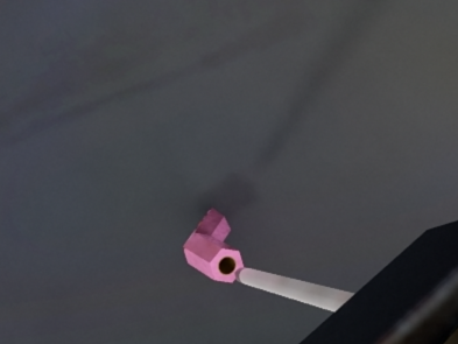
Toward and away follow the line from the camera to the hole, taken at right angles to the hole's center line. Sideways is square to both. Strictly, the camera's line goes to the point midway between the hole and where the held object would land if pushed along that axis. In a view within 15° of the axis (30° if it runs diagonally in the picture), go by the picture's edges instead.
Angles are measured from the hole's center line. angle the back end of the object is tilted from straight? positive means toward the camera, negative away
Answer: +14°
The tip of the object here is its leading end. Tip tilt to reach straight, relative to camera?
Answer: 14° toward the camera.
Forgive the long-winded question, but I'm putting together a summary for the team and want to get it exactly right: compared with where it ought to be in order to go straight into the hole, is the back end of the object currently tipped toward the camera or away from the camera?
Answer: Toward
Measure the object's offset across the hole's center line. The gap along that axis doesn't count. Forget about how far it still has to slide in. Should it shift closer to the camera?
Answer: No
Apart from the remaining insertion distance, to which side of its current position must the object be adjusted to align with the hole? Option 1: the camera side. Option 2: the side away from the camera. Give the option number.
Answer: 2
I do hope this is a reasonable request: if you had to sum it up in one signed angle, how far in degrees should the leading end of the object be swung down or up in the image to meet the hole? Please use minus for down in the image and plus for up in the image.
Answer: +3°
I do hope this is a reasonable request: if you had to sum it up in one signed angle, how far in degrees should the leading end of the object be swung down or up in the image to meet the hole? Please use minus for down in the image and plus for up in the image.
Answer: +3°
